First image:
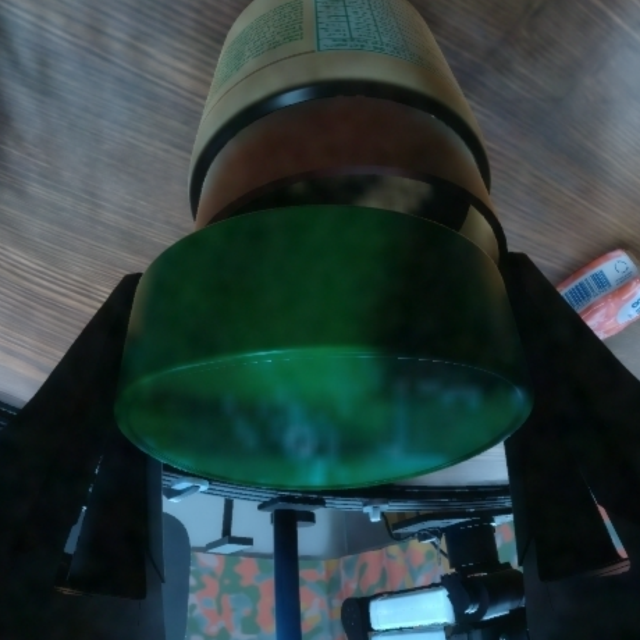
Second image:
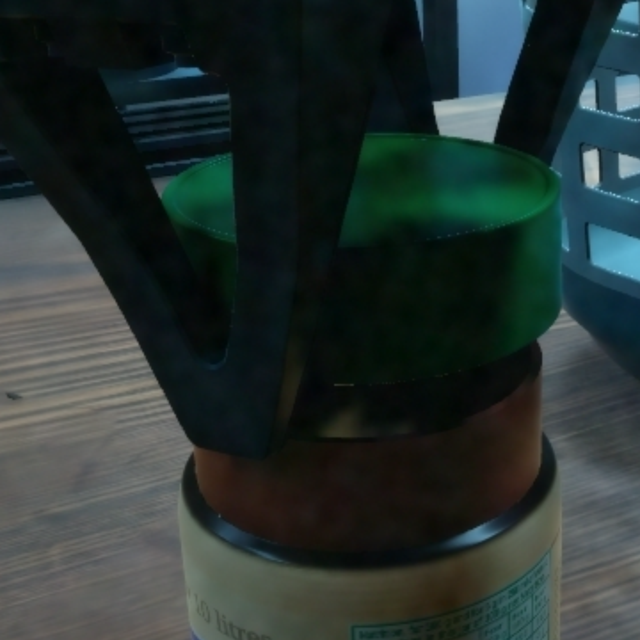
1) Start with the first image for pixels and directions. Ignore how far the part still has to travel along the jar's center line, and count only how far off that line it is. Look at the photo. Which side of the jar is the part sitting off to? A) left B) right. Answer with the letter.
A
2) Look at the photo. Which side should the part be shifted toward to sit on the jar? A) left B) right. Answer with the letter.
B
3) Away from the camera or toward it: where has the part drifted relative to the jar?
Away from it
